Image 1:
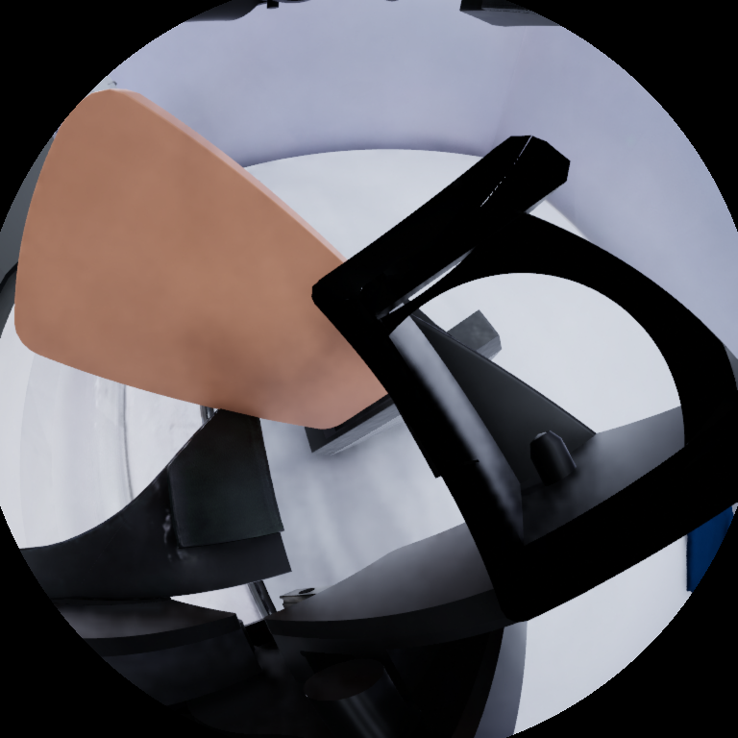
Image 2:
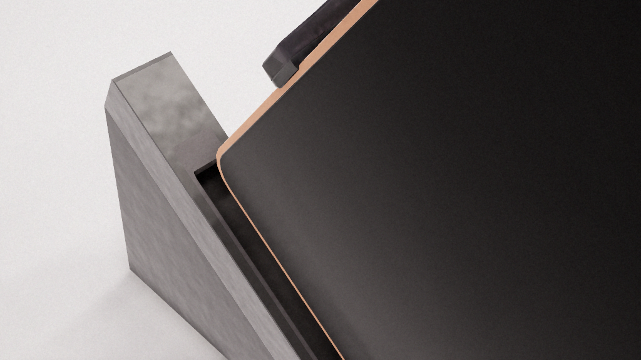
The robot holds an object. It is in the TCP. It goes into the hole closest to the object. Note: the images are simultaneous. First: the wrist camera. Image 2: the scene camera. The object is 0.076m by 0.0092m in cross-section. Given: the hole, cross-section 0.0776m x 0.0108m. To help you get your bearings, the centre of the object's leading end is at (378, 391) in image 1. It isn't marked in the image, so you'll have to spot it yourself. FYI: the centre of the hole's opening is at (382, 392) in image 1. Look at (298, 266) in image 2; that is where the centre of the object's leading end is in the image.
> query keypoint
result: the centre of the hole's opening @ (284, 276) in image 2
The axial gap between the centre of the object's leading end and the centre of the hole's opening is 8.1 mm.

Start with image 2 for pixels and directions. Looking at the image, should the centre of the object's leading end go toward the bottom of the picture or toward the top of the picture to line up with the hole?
down

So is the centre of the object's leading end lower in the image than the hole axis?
no

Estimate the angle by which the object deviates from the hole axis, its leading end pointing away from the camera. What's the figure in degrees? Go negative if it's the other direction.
-1

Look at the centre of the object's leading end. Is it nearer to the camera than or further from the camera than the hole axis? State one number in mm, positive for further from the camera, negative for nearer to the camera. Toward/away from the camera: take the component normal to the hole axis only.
1.7

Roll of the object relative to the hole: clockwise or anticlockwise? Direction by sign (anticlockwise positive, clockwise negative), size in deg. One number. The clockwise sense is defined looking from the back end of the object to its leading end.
0

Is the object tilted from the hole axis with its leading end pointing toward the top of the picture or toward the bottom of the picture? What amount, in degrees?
1° up
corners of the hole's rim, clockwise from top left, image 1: (330, 416), (434, 347), (443, 362), (335, 431)
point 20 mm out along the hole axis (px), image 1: (364, 383)
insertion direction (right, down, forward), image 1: [0.50, 0.29, 0.81]
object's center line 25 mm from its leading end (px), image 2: (337, 253)
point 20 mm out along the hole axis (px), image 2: (310, 267)
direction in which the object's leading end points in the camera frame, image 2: [-0.41, 0.24, 0.88]
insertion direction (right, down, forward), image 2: [-0.39, 0.25, 0.89]
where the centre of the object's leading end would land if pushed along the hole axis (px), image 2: (287, 270)
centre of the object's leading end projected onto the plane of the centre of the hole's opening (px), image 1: (384, 394)

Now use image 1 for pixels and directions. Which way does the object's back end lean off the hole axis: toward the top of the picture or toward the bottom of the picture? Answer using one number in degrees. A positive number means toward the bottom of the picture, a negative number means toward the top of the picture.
1
